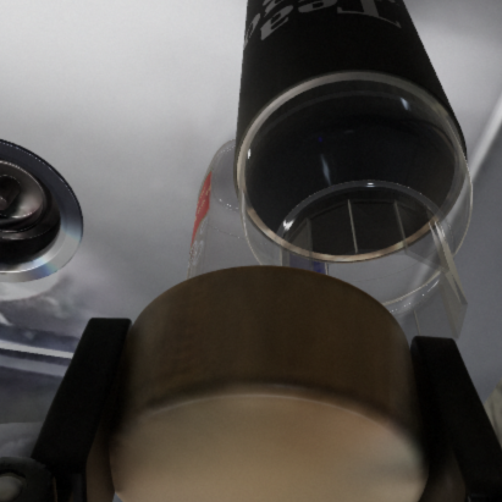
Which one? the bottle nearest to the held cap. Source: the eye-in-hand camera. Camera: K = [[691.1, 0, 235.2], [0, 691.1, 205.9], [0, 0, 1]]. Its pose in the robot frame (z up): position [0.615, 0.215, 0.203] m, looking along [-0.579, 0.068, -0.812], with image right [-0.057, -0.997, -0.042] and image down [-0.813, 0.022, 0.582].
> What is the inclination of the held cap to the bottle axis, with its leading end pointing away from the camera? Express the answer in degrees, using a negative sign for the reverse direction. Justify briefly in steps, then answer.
If it were straight, the held cap would be seen about 48° from end-on
It's seen about 52° from end-on
Its back end leans 52 - 48 = 4° away from the camera, so its leading end points towards the camera
=> -4
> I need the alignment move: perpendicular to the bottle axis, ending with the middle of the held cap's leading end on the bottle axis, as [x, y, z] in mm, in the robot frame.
[-24.0, -24.1, 0.0]
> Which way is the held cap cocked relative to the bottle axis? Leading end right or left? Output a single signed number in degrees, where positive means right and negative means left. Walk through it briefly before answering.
Leading end at [266, 364]
20 mm back along its center line: [264, 468]
If it were straight, that would be at [265, 463]
The difference has a component of 2.4 px left
At about 6.42 px/mm, that's 2.4 / 6.42 = 0.4 mm
Its back end leans asin(0.4 / 20) = 1° that way, so its leading end points right
=> 1
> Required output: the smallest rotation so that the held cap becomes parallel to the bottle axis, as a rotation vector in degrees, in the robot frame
[1, 4, 0]
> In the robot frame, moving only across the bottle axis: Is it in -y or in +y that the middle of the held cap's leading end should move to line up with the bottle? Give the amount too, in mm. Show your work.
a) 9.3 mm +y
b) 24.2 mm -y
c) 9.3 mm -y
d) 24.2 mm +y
Move right ≈ 22.1 mm, along [0.08, -1.00, 0.00]
Move away from the camera ≈ 25.8 mm, along [-1.00, -0.08, 0.00]
y: 22.1 × -1.0 + 25.8 × -0.08 = -24.2 mm
=> b
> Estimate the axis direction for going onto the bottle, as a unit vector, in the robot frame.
[0.00, 0.00, -1.00]
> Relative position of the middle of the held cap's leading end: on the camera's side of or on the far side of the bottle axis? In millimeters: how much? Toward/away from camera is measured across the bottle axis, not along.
25.8 mm to the camera's side
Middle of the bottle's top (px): [372, 319]
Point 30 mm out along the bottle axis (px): [390, 425]
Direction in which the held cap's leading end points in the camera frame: [0.05, -0.63, 0.77]
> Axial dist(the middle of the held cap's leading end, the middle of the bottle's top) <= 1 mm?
No
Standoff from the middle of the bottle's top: 34.8 mm
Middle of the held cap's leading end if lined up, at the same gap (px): [393, 446]
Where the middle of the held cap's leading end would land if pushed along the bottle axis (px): [267, 242]
